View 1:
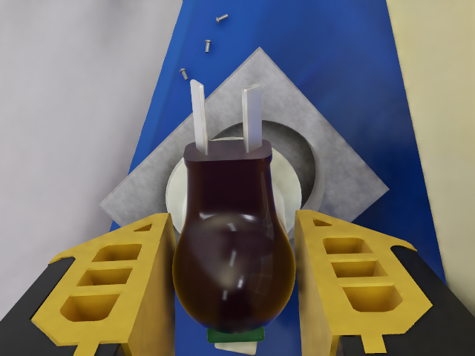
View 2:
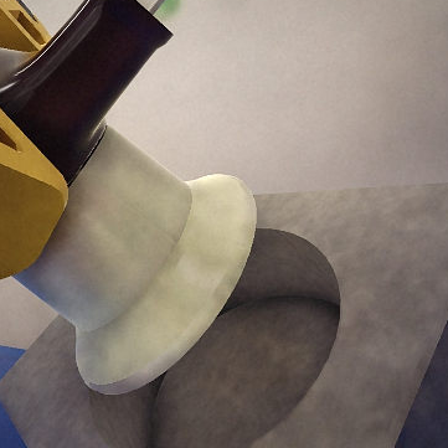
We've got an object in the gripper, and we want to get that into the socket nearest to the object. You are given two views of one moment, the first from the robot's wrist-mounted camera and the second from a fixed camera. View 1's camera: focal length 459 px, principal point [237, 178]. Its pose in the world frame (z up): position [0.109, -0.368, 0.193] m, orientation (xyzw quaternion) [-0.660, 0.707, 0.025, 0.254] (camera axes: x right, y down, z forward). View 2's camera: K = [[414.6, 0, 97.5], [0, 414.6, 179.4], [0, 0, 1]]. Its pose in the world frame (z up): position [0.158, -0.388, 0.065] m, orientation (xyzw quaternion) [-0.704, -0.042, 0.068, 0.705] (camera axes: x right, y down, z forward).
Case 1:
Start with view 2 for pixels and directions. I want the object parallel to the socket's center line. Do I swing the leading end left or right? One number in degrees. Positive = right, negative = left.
-12
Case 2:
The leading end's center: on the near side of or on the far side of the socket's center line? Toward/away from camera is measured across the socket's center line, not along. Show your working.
View 2: leading end at [161, 276], socket at [196, 323]
View 1: leading end at [233, 198], socket at [258, 185]
Let g be the gap along the axis, d the offset away from view 2's camera, and s the offset to the right in view 2
s ≈ 0.6 mm
In view 2 it looks 11.0 mm out along the axis: 0.8 g + 0.59 d = 11.0
In view 1 it looks -9.7 mm across the axis (right is positive): -0.98 d - 0.22 s = -9.7
Solving: g = 6.5 mm, d = 9.8 mm
Final answer: far side
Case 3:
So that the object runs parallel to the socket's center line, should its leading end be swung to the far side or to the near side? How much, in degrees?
far side, 4 degrees
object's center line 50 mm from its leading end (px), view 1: [234, 289]
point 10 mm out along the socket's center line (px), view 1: [259, 193]
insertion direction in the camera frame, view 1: [0.00, -0.24, 0.97]
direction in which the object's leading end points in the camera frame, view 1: [-0.01, -0.44, 0.90]
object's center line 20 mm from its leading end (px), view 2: [83, 216]
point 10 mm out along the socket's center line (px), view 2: [164, 285]
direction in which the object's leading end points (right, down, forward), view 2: [0.77, 0.62, 0.17]
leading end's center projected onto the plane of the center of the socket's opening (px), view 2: [179, 297]
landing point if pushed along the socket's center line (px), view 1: [233, 194]
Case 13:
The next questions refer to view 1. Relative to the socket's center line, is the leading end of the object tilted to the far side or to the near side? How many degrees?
near side, 13 degrees
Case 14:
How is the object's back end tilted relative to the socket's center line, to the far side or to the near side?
far side
